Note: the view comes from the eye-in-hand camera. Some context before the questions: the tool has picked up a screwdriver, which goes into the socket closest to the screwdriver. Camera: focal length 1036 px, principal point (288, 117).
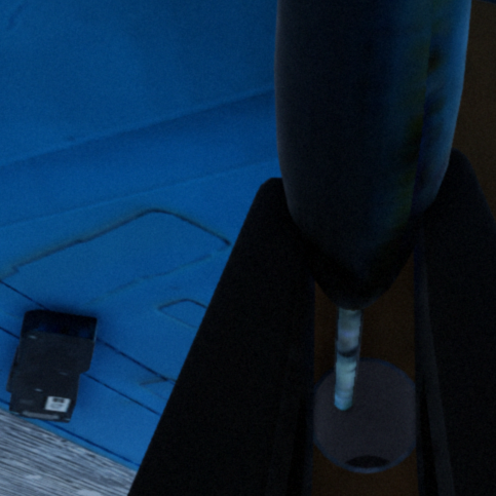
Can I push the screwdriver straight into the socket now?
Not yet. Swing the screwdriver's tail end 3° to the left, pivoting on its leading end. Shift the screwdriver 2 mm to the right. Then slide it straight in.
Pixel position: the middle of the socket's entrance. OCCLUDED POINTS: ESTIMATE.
(365, 413)
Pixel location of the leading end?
(343, 407)
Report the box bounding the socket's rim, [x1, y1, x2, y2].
[311, 361, 419, 468]
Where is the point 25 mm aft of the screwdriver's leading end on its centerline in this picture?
(349, 323)
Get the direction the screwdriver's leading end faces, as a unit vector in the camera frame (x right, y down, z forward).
[0.02, 0.54, 0.84]
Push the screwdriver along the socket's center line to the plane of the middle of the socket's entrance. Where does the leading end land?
(343, 409)
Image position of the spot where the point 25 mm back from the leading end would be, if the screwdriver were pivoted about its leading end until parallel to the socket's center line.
(334, 316)
